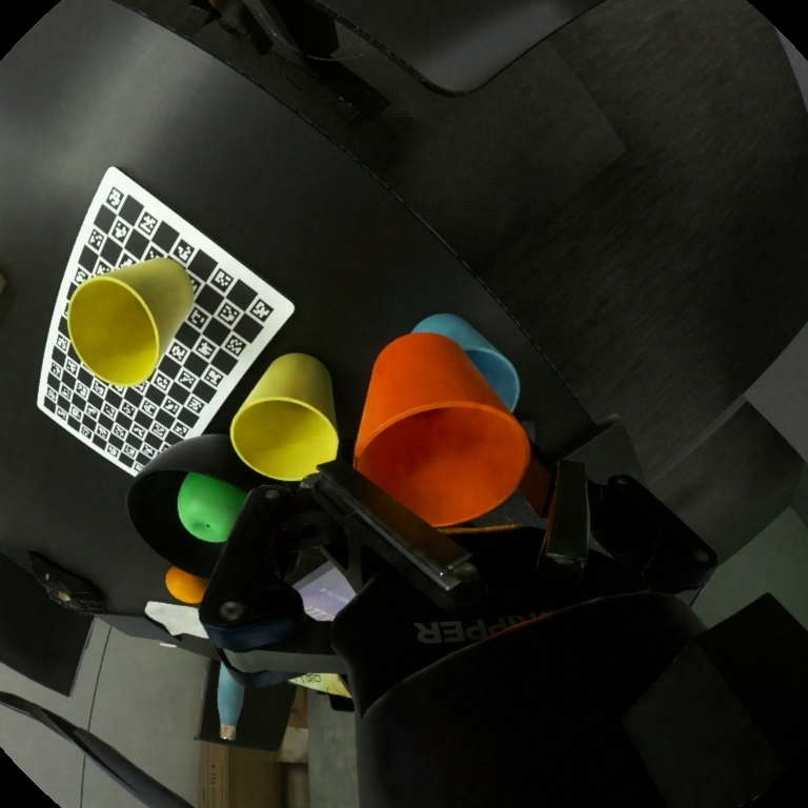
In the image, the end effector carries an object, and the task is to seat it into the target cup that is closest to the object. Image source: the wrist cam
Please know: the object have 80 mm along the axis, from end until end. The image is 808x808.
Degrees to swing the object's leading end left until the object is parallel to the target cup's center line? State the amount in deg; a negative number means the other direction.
+1.3
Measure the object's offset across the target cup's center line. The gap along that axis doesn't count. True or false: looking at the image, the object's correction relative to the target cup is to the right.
True
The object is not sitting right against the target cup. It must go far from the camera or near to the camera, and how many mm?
Far from the camera, by 32.4 mm.
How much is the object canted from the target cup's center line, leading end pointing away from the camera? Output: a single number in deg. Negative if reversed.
-0.5
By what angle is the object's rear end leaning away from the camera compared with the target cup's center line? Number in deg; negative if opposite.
+0.5
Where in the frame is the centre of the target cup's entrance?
x=464, y=399
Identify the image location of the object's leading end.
x=421, y=374
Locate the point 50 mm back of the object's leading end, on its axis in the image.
x=433, y=429
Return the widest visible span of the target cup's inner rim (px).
111 px
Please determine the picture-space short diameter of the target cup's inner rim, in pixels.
87 px
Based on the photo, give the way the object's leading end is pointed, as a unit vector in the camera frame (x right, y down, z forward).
[-0.08, -0.60, 0.80]
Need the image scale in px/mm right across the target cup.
1.5
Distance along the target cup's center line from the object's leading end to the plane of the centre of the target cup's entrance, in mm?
5.2 mm
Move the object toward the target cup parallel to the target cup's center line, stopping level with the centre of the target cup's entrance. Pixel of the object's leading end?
x=420, y=370
